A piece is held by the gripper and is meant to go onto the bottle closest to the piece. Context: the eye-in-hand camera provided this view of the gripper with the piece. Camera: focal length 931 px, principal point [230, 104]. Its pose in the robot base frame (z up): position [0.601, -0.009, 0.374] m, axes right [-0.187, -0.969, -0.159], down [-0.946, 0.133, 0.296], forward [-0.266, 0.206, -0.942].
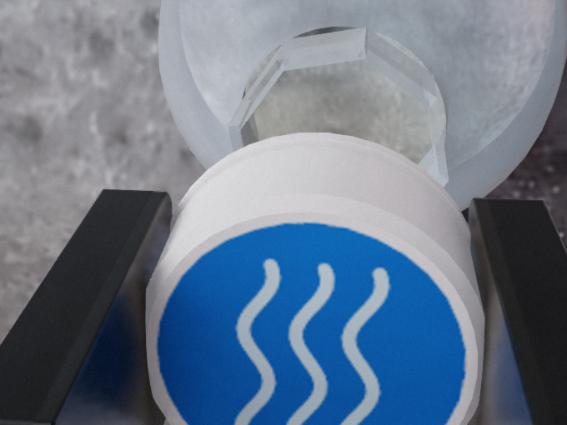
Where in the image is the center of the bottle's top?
[336, 153]

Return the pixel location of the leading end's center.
[317, 279]

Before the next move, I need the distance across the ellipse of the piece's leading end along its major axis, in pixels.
317 px

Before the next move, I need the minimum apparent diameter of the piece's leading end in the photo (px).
275 px

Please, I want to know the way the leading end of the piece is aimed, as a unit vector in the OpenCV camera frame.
[0.13, -0.33, 0.94]

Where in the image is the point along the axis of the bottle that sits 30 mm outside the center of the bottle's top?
[319, 272]

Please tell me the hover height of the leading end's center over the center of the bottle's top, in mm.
18.5 mm

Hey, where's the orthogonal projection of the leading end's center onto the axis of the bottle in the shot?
[327, 218]

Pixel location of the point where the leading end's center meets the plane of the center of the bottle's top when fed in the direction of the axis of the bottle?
[328, 205]

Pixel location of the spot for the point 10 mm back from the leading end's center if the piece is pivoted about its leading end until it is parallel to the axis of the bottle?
[309, 331]

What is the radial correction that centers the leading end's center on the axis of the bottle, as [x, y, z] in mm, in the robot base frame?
[6.5, -2.1, 0.0]

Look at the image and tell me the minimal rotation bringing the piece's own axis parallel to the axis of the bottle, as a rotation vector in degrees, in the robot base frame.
[-1, 2, 0]

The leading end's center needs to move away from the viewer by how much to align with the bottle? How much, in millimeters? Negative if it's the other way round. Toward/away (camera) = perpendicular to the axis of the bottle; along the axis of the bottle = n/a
-6.8

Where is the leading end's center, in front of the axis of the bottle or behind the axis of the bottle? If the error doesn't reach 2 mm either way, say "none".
behind

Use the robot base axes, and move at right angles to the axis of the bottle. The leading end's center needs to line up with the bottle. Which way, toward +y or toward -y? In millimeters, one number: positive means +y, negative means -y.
-2.1

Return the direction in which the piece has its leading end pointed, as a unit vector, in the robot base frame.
[0.04, 0.02, -1.00]

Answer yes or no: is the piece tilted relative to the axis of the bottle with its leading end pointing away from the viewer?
no

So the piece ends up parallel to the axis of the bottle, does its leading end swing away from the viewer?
yes
